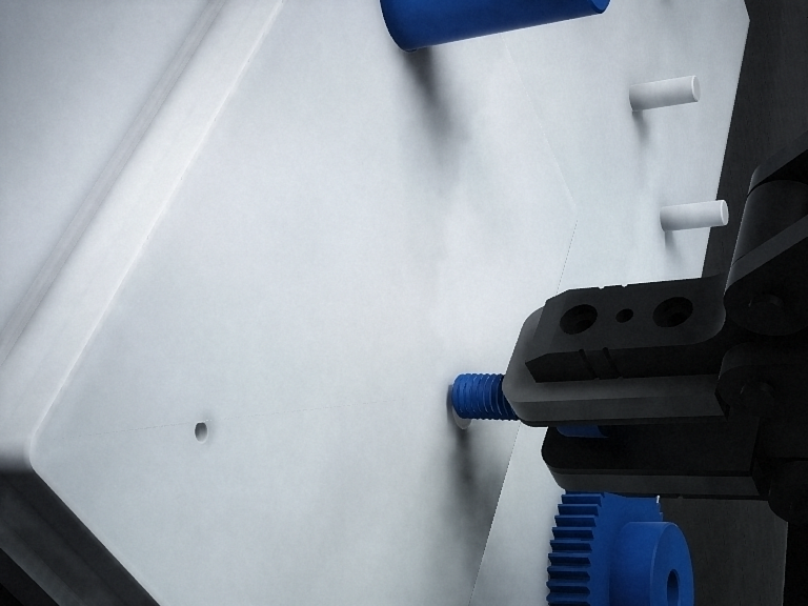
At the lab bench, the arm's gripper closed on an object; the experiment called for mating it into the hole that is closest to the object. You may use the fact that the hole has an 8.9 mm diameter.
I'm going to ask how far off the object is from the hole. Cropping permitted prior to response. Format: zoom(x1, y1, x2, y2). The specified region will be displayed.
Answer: zoom(390, 360, 520, 490)
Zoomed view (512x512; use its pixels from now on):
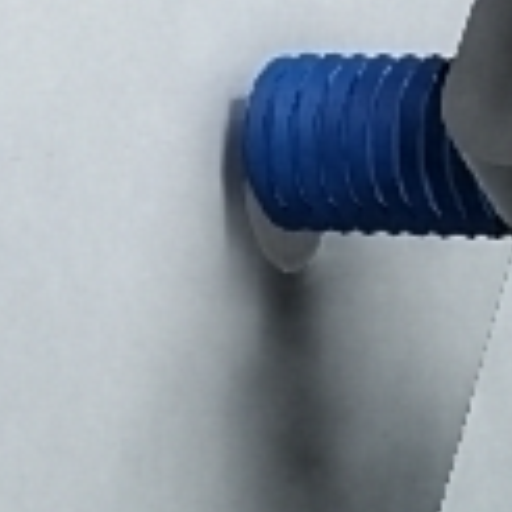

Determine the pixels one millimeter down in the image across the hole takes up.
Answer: 21.4

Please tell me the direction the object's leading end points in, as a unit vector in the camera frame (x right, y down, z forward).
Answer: [-0.86, 0.01, 0.52]

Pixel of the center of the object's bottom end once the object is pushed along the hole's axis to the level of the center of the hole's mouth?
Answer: (254, 143)

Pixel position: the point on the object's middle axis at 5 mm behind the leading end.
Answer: (383, 144)

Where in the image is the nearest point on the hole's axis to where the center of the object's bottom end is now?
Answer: (322, 171)

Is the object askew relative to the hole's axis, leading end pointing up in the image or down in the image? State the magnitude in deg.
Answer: 4° up

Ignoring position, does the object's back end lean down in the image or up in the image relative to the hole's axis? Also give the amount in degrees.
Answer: 4° down

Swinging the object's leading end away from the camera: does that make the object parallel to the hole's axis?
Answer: No

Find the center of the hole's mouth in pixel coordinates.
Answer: (289, 172)

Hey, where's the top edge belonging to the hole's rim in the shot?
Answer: (284, 76)

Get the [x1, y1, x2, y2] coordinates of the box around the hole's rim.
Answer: [246, 77, 331, 269]

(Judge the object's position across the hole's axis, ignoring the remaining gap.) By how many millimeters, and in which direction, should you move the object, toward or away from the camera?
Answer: 3.5 mm away from the camera

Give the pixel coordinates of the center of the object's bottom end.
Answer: (286, 141)

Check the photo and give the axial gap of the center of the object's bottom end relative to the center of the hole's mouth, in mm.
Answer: 1.7
